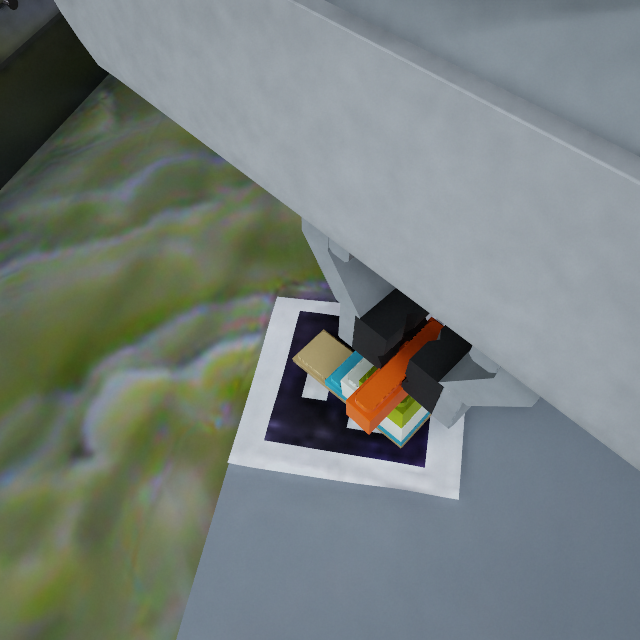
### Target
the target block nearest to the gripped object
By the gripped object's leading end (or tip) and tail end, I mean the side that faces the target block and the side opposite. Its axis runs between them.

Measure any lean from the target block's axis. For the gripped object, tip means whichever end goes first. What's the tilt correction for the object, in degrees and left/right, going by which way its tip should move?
3° right
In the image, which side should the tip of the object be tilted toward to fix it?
Right
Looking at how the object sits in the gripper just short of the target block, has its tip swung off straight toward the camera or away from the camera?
Its tip has swung 4° away from the camera.
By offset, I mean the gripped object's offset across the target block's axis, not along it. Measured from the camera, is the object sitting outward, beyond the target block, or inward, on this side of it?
Inward
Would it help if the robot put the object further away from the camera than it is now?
Yes
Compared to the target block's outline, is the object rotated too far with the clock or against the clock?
with
